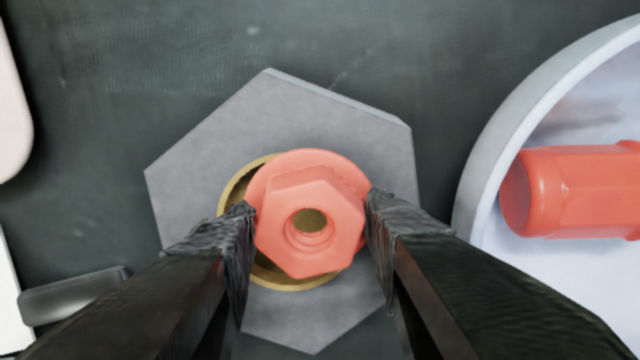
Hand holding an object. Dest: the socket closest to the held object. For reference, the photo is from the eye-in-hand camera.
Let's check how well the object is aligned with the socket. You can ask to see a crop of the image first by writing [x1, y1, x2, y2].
[120, 60, 420, 360]
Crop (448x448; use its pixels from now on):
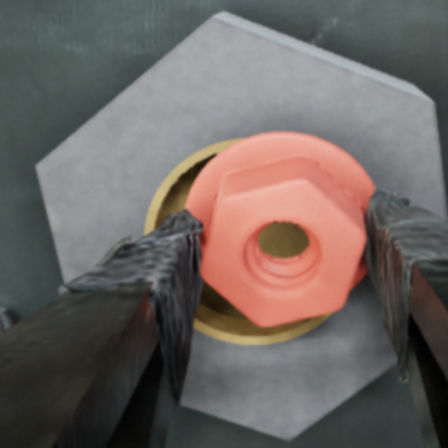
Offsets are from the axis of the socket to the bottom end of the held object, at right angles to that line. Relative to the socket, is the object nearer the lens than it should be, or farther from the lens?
Nearer
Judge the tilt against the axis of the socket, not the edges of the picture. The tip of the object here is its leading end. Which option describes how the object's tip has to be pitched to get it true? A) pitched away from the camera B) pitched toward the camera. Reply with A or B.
A
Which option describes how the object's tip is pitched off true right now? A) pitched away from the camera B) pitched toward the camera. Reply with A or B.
B
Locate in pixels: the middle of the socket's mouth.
(253, 244)
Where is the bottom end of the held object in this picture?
(283, 223)
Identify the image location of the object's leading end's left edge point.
(184, 215)
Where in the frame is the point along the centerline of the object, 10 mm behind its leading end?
(282, 249)
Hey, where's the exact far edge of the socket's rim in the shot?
(245, 336)
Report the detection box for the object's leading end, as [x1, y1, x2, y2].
[184, 129, 382, 309]
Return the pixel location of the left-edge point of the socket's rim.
(153, 236)
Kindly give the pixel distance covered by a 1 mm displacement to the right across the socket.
5.2
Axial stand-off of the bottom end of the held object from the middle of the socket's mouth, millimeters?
11 mm
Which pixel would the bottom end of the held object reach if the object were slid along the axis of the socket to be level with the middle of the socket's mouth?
(284, 206)
